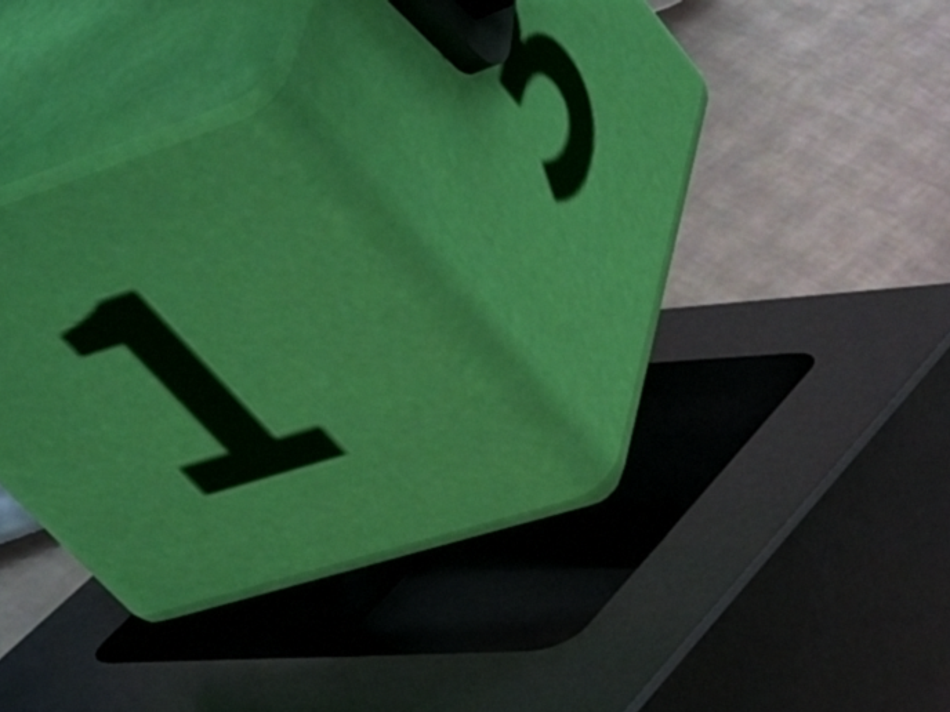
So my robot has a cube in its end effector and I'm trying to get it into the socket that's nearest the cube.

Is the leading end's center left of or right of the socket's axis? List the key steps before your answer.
Leading end at (433, 356), socket at (459, 502)
Gap along the axis ≈ 19.7 mm
Pushed straight in, it lands at (486, 494)
Its miss has a component of 28.7 px right
Scale that way ≈ 7.97 px/mm
Offset = 28.7 / 7.97 = 3.6 mm
=> Right

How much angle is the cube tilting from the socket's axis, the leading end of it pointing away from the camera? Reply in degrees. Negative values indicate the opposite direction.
14

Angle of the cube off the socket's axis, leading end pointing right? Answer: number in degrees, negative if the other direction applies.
17

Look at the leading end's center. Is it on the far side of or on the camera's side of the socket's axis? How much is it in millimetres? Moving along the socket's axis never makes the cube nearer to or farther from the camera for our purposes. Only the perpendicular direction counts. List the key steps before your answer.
Leading end at (433, 356), socket at (459, 502)
Gap along the axis ≈ 19.7 mm
Pushed straight in, it lands at (486, 494)
Its miss has a component of 2.8 px towards the camera
Scale that way ≈ 3.02 px/mm
Offset = 2.8 / 3.02 = 0.9 mm
=> 0.9 mm to the camera's side

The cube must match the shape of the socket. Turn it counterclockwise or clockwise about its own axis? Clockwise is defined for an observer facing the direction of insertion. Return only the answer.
Clockwise

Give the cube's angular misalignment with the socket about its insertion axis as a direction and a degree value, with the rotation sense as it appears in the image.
anticlockwise 9 deg

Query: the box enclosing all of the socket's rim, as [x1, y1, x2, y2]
[68, 344, 840, 664]

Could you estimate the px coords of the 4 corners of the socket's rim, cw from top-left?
(68, 664), (373, 382), (840, 344), (564, 650)

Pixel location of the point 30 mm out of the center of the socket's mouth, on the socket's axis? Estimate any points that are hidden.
(376, 290)

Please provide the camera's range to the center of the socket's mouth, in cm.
45.8 cm

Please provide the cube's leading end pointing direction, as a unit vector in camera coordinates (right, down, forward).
[0.53, 0.61, 0.60]

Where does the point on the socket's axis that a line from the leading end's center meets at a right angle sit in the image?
(405, 364)

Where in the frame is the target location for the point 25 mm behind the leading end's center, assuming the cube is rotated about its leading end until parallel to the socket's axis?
(363, 174)

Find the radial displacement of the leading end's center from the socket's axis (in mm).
3.7
